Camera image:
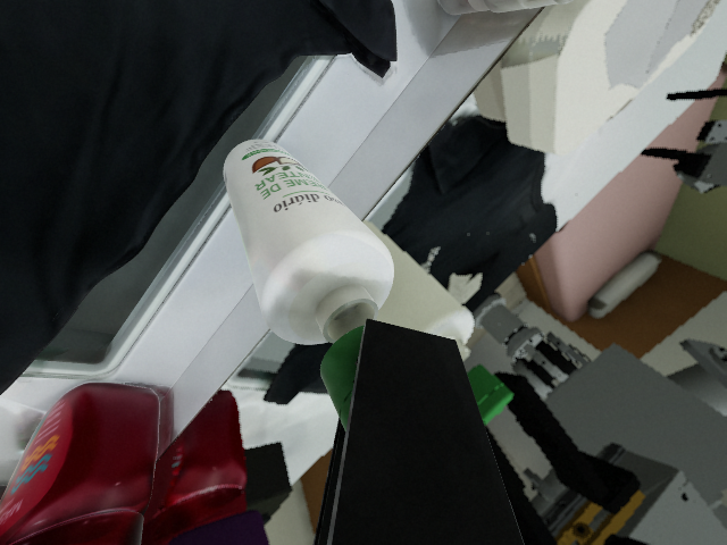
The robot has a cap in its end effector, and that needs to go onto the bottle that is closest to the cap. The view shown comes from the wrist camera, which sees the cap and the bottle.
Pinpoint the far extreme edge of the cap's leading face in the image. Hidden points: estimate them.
[370, 373]
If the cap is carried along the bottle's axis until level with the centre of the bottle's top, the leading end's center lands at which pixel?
[344, 328]
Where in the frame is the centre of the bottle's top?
[352, 322]
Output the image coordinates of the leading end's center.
[359, 355]
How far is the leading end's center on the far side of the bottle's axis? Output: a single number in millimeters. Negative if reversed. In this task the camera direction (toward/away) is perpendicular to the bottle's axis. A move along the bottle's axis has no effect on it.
0.6
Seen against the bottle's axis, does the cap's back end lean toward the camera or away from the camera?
toward
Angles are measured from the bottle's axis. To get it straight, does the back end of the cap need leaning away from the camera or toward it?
Away from the camera
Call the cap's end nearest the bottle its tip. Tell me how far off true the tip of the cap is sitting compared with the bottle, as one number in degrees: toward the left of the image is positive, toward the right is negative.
2.6°
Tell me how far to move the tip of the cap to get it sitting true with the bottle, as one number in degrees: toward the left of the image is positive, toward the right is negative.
-2.6°
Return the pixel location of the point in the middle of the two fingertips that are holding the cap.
[390, 384]
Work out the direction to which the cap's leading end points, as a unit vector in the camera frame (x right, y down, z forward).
[-0.47, -0.50, 0.73]
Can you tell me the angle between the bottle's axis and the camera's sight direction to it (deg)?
54.3°
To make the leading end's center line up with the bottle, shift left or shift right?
right
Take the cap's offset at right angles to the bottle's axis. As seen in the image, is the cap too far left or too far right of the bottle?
Too far left
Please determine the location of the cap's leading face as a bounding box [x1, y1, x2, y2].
[319, 322, 393, 385]
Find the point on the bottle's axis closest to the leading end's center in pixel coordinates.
[367, 348]
